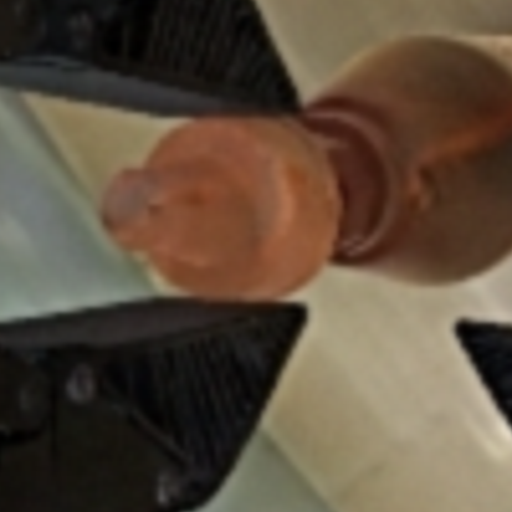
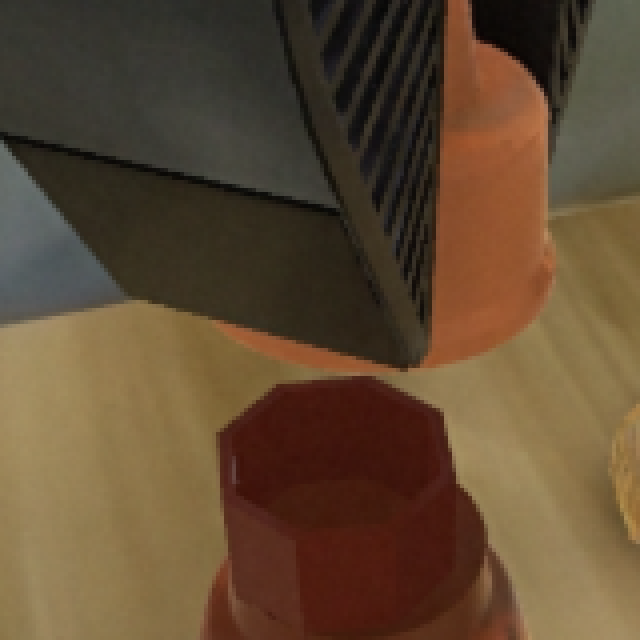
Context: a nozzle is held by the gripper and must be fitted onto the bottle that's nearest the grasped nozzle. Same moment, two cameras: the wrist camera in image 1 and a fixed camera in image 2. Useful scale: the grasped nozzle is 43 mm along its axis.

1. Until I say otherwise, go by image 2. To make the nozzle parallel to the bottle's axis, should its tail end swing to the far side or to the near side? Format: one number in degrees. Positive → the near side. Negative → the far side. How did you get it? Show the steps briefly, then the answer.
If it were straight, the nozzle would be seen about 53° from end-on
It's seen about 59° from end-on
Its tail end leans 59 - 53 = 6° to the far side, so its leading end points to the near side
=> 6

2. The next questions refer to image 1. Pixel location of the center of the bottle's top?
(287, 202)

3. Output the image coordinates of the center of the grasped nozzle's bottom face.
(255, 207)

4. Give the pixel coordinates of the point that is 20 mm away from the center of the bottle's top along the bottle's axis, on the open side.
(240, 215)

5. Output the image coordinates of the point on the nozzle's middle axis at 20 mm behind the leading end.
(199, 207)

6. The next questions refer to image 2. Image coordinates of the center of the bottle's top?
(333, 453)

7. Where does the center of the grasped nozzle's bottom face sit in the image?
(371, 274)

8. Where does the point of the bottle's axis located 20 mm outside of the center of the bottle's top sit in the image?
(324, 293)

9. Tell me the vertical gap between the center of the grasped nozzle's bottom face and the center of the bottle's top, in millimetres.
22.1 mm

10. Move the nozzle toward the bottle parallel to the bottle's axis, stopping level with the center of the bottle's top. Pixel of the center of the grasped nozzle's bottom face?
(376, 453)

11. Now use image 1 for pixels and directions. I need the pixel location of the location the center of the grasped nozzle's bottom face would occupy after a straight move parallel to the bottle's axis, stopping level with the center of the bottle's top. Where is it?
(306, 194)
